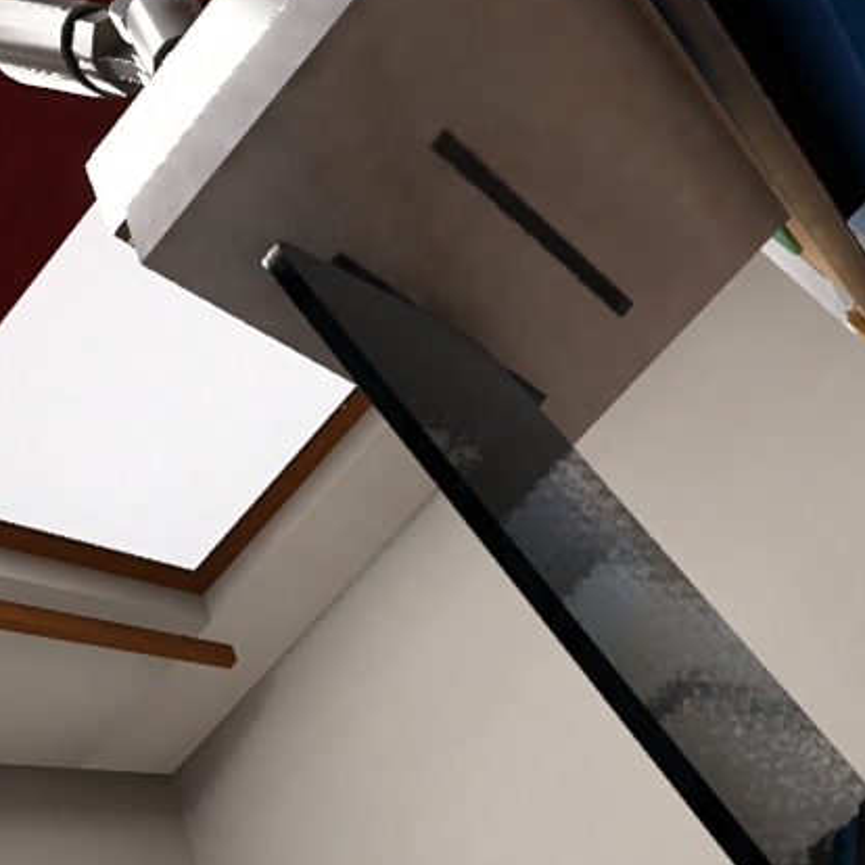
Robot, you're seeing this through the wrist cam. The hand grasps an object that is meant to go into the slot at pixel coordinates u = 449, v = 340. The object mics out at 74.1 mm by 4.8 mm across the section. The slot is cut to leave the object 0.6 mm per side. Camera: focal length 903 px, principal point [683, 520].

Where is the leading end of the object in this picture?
[384, 302]

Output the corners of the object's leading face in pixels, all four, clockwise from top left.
[275, 235], [476, 338], [464, 351], [260, 254]

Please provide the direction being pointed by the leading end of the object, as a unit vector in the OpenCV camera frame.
[-0.63, -0.71, 0.32]

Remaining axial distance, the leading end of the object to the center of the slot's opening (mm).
12.8 mm

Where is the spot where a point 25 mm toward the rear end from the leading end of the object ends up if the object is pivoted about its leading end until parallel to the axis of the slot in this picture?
[419, 360]

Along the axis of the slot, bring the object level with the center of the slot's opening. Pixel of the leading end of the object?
[368, 276]

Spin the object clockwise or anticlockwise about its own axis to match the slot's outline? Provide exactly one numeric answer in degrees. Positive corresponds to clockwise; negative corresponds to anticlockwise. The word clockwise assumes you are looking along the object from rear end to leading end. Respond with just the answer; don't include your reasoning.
1

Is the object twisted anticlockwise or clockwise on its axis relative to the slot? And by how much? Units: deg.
1° anticlockwise

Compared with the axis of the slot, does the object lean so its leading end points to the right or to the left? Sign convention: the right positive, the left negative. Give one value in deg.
-6

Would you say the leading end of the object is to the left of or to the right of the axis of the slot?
left

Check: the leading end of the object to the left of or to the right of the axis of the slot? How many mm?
8.3 mm left

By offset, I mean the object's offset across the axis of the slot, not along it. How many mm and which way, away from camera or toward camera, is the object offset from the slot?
27.0 mm toward the camera.

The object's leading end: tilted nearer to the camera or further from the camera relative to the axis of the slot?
nearer

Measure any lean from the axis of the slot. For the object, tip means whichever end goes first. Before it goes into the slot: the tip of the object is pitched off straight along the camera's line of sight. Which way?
Toward the lens

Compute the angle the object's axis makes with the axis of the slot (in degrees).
19
